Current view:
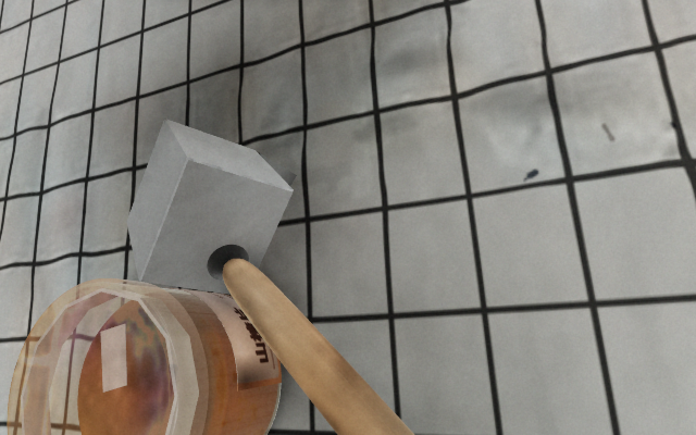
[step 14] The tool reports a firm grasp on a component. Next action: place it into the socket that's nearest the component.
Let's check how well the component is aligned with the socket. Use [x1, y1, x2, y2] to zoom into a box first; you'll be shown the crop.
[170, 230, 330, 390]
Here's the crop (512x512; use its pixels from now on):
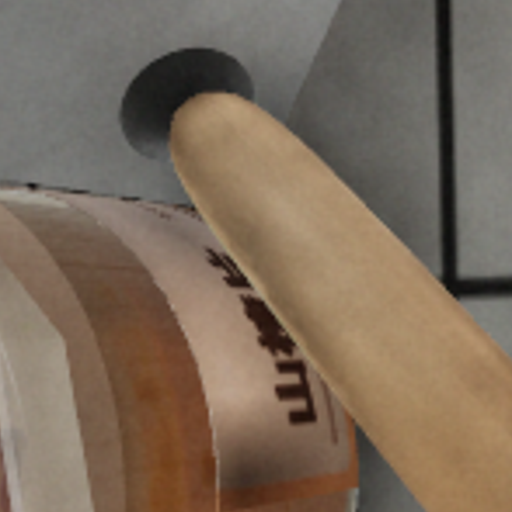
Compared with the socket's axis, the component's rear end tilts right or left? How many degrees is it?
10° right
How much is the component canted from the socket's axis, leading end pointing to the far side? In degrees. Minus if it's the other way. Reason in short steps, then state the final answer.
Leading end at (196, 114)
30 mm back along its center line: (357, 302)
If it were straight, that would be at (282, 278)
The difference has a component of 70.3 px to the far side
At about 7.78 px/mm, that's 70.3 / 7.78 = 9.0 mm
Its rear end leans asin(9.0 / 30) = 17° that way, so its leading end points to the near side
So: -17
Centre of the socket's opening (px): (188, 106)
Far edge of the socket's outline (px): (213, 154)
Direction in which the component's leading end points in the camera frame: [-0.65, -0.56, 0.51]
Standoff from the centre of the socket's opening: 3.3 mm
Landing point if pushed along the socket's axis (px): (188, 99)
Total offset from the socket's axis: 0.9 mm
